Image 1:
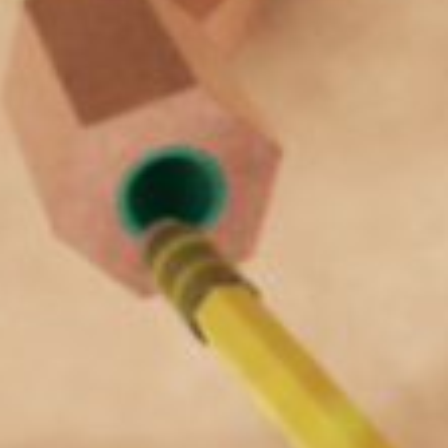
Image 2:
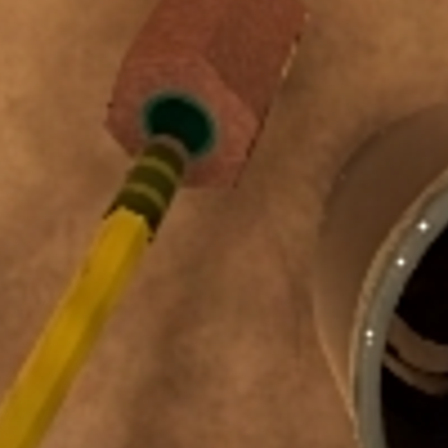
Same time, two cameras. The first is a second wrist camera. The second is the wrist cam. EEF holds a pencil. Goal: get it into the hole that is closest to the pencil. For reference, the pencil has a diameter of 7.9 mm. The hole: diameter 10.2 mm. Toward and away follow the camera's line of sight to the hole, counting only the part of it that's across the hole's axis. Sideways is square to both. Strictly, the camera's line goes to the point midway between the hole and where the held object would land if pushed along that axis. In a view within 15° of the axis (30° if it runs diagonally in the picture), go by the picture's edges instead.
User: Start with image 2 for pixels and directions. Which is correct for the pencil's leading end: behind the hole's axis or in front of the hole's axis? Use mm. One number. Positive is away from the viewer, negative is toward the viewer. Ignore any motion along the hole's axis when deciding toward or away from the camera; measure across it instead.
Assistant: -3.2
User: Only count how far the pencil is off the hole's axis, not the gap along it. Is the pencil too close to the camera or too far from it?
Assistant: Too close
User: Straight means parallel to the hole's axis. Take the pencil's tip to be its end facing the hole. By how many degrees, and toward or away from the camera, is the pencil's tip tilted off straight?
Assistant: 8 degrees, toward the camera.
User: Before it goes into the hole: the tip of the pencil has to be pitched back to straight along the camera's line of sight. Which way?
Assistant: Away from the lens
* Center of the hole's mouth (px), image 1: (170, 196)
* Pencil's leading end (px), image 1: (163, 240)
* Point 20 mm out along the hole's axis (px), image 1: (215, 282)
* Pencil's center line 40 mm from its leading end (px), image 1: (320, 421)
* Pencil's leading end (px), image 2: (170, 147)
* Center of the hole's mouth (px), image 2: (178, 126)
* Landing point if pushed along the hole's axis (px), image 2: (188, 113)
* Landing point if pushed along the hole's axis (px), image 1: (142, 199)
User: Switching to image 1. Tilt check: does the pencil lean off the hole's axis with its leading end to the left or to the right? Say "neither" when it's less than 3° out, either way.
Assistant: Left
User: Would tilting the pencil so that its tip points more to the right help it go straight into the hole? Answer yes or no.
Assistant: yes
